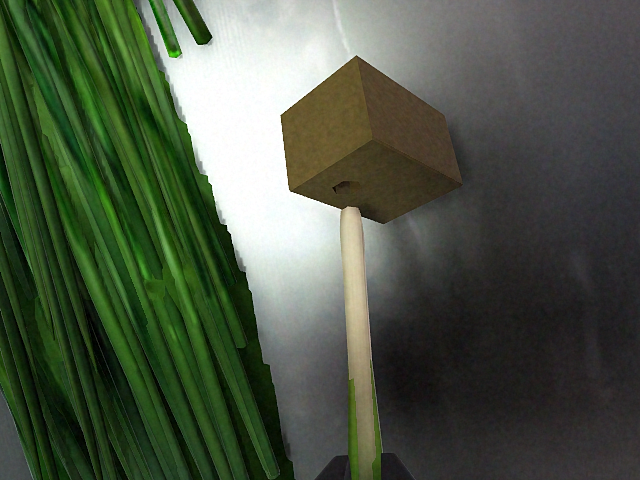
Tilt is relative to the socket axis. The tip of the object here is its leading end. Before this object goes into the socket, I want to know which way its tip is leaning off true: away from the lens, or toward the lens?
Away from the lens
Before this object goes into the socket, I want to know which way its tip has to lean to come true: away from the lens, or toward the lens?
Toward the lens
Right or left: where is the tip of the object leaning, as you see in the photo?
right
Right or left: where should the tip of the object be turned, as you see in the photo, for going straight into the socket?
left
